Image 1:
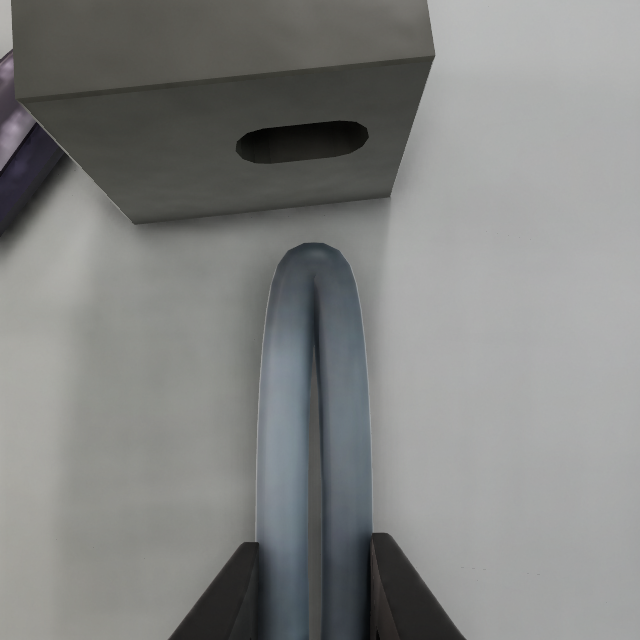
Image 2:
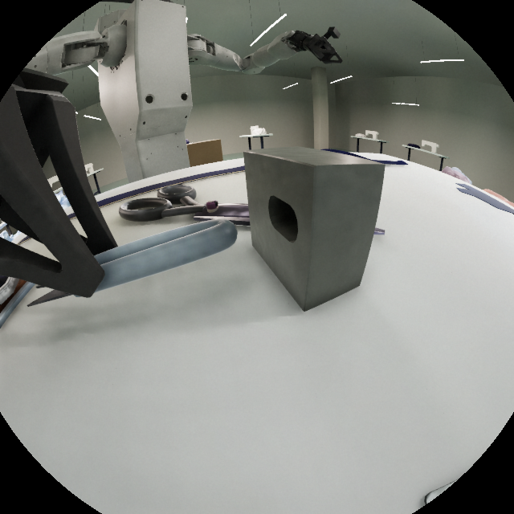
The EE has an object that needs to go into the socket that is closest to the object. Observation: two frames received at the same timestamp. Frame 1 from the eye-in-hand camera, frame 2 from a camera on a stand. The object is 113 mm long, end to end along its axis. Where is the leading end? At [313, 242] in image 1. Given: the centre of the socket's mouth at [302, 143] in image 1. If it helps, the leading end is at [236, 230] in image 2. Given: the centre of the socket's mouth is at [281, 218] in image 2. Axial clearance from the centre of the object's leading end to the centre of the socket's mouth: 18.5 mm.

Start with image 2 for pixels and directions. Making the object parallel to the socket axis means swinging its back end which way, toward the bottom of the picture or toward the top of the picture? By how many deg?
1° up
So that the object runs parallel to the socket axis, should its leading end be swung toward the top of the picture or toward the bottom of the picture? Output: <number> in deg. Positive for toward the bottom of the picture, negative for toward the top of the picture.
1
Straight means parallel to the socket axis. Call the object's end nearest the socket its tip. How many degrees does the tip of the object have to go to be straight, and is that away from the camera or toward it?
7°, away from the camera
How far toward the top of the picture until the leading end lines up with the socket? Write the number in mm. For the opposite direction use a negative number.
0.5
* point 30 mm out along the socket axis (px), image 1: [321, 304]
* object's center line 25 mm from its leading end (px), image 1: [313, 383]
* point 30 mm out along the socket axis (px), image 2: [206, 236]
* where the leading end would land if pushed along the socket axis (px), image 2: [281, 219]
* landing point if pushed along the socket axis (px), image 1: [302, 144]
